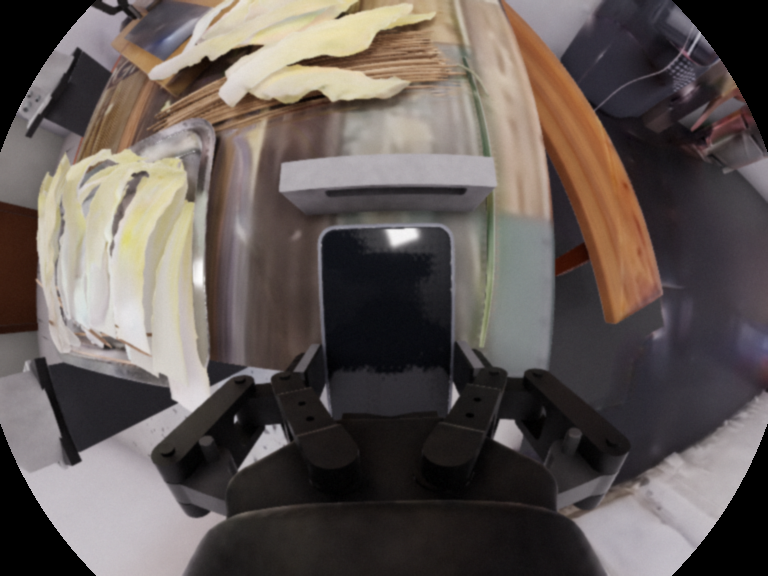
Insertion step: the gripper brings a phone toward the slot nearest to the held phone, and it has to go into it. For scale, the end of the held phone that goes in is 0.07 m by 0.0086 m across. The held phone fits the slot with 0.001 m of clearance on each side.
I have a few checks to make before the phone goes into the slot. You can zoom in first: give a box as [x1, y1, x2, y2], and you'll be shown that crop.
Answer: [190, 150, 600, 560]
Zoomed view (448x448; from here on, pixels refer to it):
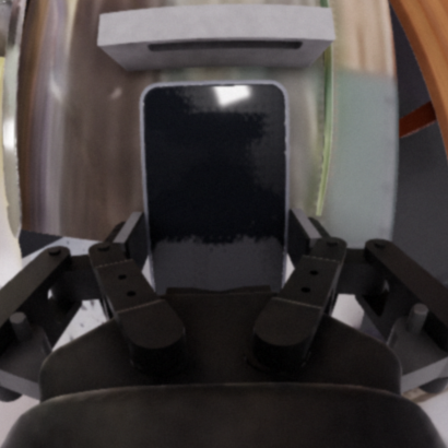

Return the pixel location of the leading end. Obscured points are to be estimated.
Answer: (213, 81)

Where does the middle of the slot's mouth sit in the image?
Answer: (225, 44)

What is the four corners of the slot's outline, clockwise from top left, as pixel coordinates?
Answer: (145, 44), (304, 41), (299, 49), (150, 51)

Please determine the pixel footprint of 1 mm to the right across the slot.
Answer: 2.2

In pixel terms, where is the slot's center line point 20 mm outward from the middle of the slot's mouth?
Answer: (226, 86)

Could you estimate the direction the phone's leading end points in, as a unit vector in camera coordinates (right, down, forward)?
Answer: [-0.02, -1.00, -0.07]

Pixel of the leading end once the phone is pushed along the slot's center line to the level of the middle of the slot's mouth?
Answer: (213, 50)

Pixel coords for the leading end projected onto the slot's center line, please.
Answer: (225, 77)

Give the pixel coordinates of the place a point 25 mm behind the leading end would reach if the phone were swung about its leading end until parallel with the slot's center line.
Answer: (214, 133)

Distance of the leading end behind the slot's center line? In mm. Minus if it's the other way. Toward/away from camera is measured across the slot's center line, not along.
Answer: +7.1

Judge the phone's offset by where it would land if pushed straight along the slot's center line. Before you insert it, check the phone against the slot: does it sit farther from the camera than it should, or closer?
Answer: Farther

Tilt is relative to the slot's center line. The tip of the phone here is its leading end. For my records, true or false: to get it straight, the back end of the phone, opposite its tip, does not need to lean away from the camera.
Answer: True

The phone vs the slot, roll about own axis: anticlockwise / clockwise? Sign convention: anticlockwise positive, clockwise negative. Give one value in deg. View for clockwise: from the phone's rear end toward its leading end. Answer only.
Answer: -2

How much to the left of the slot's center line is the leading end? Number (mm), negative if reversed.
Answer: +5.5

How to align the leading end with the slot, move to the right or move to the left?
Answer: Right

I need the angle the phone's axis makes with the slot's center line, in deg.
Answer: 5
